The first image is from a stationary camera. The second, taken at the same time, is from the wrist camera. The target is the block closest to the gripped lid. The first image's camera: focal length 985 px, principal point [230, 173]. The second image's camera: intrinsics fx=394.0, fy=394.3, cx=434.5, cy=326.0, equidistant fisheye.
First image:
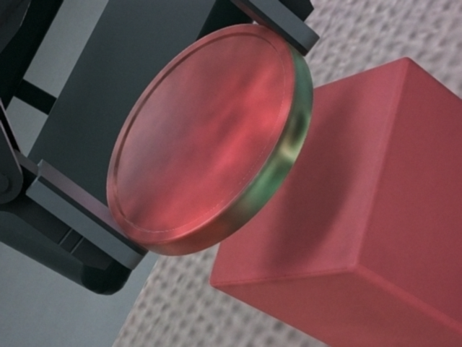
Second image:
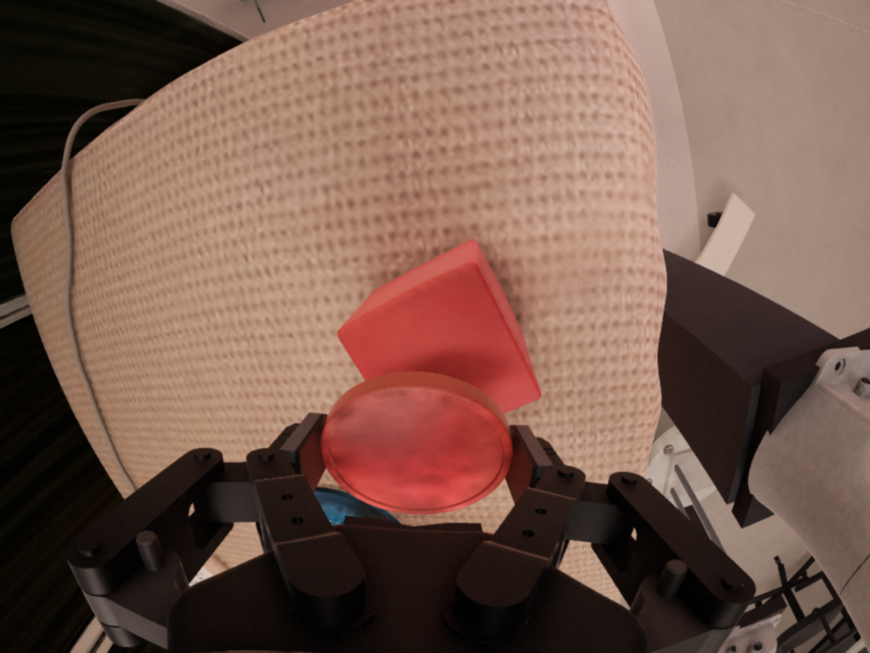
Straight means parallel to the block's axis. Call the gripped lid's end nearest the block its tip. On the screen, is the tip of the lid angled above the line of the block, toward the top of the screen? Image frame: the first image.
No

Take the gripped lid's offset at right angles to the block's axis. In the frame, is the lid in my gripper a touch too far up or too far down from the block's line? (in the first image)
down

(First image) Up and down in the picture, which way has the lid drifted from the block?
Down

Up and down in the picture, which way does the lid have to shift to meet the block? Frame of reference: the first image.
Up

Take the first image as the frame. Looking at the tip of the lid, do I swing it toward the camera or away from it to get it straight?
Toward

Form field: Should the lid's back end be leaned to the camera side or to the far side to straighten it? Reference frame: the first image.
The back end should be leaned 9° to the far side.

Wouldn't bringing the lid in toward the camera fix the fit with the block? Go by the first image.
No
